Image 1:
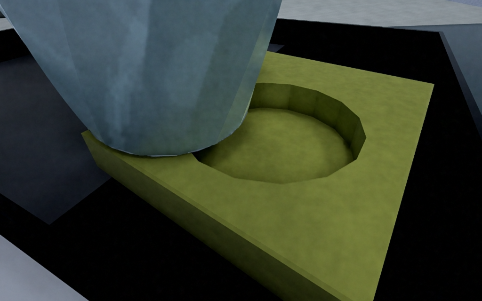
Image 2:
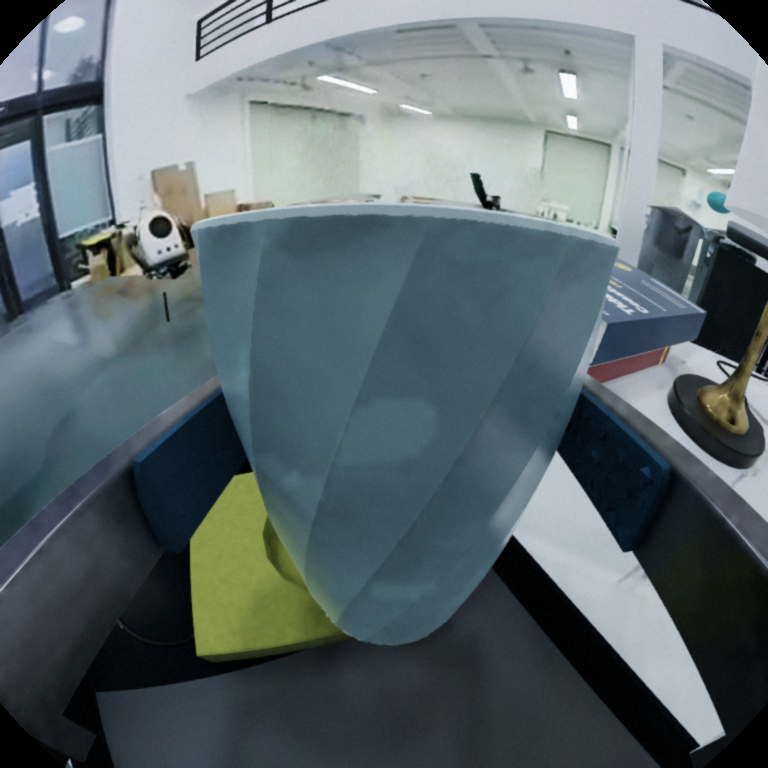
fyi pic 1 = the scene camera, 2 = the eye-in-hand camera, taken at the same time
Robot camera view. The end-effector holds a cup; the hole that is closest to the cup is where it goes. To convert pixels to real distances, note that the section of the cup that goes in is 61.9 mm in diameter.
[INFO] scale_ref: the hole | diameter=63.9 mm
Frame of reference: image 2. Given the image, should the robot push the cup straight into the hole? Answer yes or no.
No. Swing the cup's top 9 degrees to the near side, pivoting on its bottom. Shift the cup 22 mm left and 30 mm to the far side. Then slide it straight in.
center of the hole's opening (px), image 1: x=269, y=118
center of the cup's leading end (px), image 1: x=170, y=98
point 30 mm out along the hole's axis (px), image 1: x=276, y=28
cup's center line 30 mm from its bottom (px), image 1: x=156, y=10
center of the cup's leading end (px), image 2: x=388, y=579
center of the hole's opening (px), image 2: x=330, y=529
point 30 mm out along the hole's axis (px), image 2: x=323, y=491
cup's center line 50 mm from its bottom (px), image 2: x=393, y=496
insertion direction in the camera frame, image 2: [-0.01, 0.80, 0.59]
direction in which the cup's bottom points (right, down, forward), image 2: [-0.02, 0.89, 0.45]
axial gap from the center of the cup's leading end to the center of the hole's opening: 5 mm
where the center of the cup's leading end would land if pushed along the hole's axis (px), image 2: x=388, y=584
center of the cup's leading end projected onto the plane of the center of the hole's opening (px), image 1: x=173, y=110
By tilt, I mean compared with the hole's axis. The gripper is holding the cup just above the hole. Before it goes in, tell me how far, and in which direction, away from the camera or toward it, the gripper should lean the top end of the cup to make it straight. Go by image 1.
9 degrees, away from the camera
